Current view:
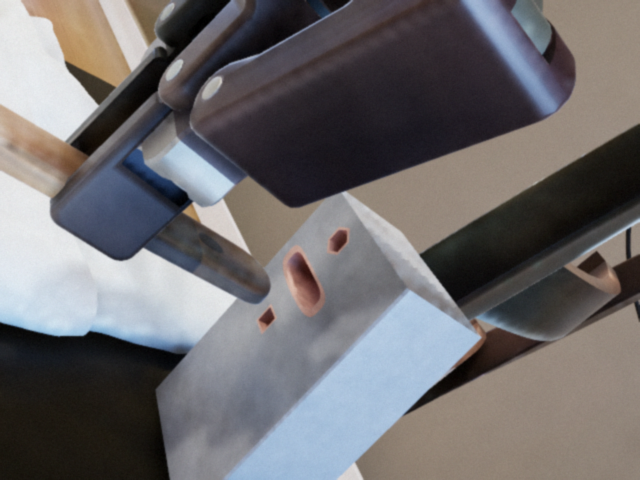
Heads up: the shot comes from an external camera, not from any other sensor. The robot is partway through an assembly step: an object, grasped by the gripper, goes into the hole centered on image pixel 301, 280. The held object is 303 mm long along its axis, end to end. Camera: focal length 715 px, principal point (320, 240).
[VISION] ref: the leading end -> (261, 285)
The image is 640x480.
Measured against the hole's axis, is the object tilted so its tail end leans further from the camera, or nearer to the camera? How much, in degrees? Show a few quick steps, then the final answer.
If it were straight, the object would be seen about 58° from end-on
It's seen about 59° from end-on
Its tail end leans 59 - 58 = 1° further from the camera, so its leading end points nearer to the camera
Answer: 1 deg further
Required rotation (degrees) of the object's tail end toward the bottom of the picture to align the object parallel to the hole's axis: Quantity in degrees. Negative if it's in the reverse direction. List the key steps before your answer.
Leading end at (261, 285)
50 mm back along its center line: (105, 197)
If it were straight, that would be at (106, 197)
The difference has a component of 1.1 px toward the bottom of the picture
At about 4.2 px/mm, that's 1.1 / 4.2 = 0.3 mm
Its tail end leans asin(0.3 / 50) = 0° that way
Answer: 0
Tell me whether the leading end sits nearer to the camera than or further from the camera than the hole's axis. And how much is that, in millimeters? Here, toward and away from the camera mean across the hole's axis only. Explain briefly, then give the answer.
Leading end at (261, 285), hole at (301, 280)
Gap along the axis ≈ 9.3 mm
Pushed straight in, it lands at (285, 299)
Its miss has a component of 4.6 px further from the camera
Scale that way ≈ 1.97 px/mm
Offset = 4.6 / 1.97 = 2.3 mm
Answer: 2.3 mm further
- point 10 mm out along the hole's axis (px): (275, 265)
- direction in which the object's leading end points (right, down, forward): [0.70, 0.45, 0.55]
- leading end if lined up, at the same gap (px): (277, 266)
